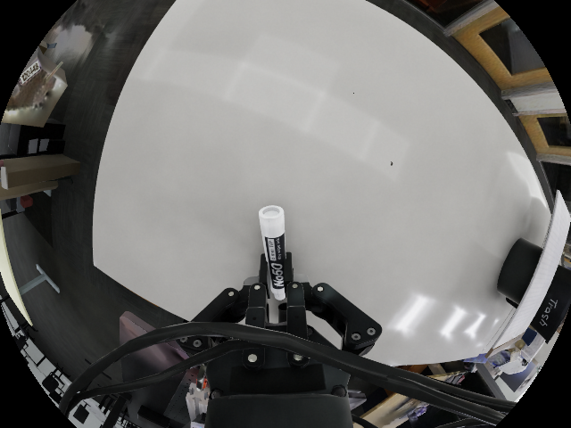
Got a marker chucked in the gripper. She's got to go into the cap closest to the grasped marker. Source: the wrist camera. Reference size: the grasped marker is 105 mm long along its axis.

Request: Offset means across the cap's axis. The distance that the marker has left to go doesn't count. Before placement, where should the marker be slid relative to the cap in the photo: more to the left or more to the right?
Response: It should be slid more to the right.
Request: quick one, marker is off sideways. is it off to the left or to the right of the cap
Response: to the left
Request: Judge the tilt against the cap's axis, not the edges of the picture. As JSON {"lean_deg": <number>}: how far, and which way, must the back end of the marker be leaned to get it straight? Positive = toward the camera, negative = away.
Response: {"lean_deg": -19.4}
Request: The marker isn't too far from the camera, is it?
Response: Yes, it is.
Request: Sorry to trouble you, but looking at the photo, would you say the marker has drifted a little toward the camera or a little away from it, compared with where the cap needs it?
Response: away
